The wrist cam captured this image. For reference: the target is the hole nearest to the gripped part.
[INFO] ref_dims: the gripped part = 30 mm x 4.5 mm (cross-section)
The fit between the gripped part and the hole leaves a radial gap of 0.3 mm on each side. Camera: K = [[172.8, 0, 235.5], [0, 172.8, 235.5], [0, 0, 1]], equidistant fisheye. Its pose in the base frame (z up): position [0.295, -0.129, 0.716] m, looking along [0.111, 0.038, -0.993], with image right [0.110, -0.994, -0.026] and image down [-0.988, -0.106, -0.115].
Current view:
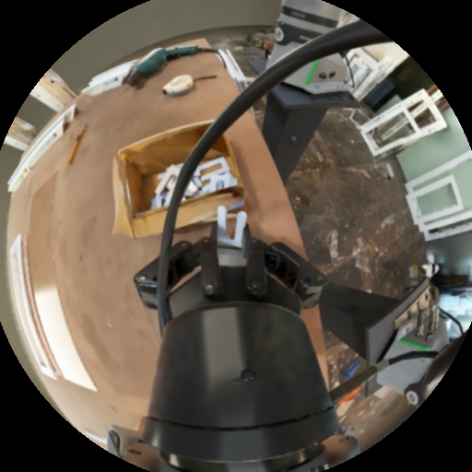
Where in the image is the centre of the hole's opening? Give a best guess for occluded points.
(226, 247)
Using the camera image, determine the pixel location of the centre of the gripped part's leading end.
(229, 243)
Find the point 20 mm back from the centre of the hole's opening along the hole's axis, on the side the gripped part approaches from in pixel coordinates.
(227, 233)
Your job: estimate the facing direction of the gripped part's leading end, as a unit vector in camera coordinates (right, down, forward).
[-0.07, 0.68, 0.73]
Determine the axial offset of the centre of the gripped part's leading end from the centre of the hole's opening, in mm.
10.1 mm
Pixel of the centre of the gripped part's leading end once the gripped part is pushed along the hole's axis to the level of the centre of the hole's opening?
(229, 250)
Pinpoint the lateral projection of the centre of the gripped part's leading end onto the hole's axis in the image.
(226, 240)
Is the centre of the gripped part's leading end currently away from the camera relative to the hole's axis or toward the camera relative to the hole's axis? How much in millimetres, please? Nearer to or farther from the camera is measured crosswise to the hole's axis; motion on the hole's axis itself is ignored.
Unclear from this view: somewhere between 7.0 mm toward and 3.0 mm away. I'd look again from closer, or from another side.
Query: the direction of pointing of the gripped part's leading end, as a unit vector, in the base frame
[-0.60, 0.03, -0.80]
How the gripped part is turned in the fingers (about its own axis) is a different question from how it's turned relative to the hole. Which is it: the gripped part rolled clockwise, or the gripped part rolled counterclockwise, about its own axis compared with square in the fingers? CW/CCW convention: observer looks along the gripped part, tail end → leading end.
clockwise
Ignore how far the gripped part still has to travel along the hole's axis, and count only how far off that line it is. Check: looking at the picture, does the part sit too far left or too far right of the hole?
Too far right
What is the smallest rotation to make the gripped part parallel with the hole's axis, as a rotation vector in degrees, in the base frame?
[-1, 19, 2]
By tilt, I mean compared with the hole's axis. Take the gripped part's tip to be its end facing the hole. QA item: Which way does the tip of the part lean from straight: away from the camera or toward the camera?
The tip leans 19° away from the camera.
